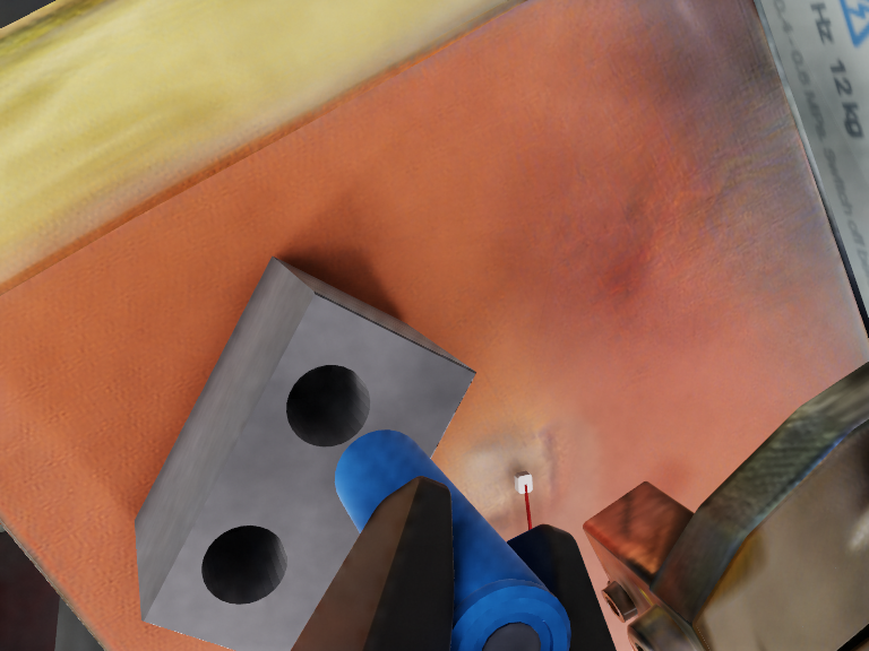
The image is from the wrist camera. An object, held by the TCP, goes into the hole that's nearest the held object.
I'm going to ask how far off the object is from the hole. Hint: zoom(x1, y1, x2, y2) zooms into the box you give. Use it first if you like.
zoom(190, 301, 540, 651)
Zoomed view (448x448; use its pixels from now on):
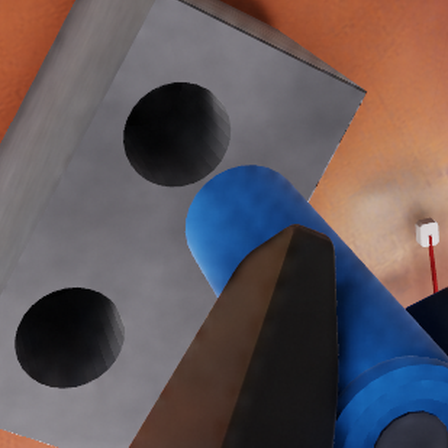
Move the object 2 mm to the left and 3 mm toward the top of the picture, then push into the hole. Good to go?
Yes. It's already straight, so go ahead.
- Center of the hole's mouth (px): (177, 135)
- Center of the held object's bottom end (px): (242, 219)
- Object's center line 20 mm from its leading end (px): (295, 291)
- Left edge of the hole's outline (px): (123, 140)
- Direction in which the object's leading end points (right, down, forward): [-0.33, -0.23, 0.92]
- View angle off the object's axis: 27°
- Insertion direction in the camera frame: [-0.32, -0.21, 0.92]
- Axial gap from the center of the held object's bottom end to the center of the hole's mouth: 26 mm
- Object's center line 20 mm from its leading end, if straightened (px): (295, 288)
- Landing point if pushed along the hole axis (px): (191, 153)
